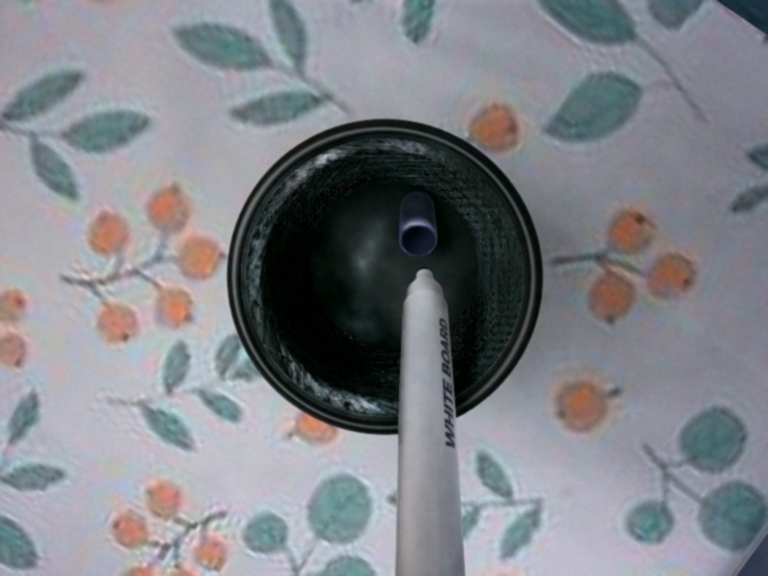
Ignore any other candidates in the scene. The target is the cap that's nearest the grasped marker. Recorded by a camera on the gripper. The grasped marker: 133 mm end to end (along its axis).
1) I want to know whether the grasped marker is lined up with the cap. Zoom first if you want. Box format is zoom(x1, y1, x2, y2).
zoom(360, 200, 490, 330)
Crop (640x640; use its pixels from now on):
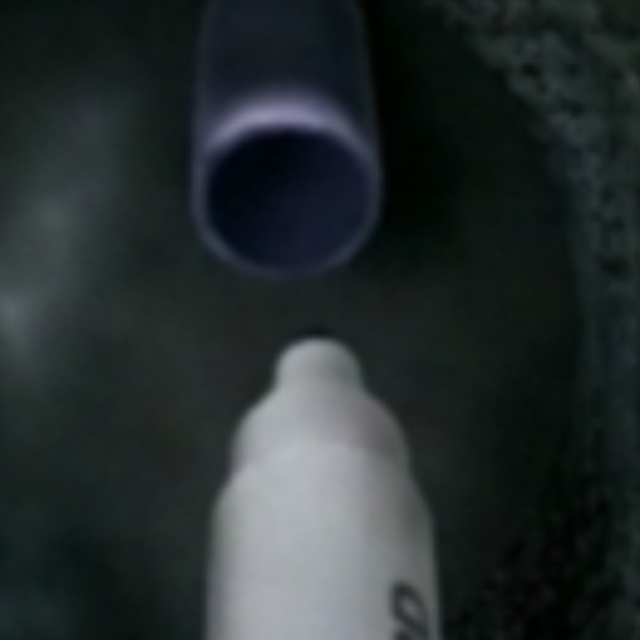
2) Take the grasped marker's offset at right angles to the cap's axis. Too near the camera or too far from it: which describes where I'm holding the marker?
Too far from it.
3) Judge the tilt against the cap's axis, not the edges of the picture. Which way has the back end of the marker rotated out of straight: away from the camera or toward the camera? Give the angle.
Toward the camera, 2.7°
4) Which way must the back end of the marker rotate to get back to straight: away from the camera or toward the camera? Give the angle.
Away from the camera, 2.7°
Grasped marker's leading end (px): (316, 333)
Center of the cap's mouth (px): (286, 200)
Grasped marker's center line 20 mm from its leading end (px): (319, 480)
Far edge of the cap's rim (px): (289, 268)
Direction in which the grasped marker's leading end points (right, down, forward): [0.05, -0.56, 0.82]
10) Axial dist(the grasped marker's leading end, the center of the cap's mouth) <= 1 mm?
No
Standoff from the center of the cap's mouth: 17 mm
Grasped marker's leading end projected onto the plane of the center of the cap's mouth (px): (311, 218)
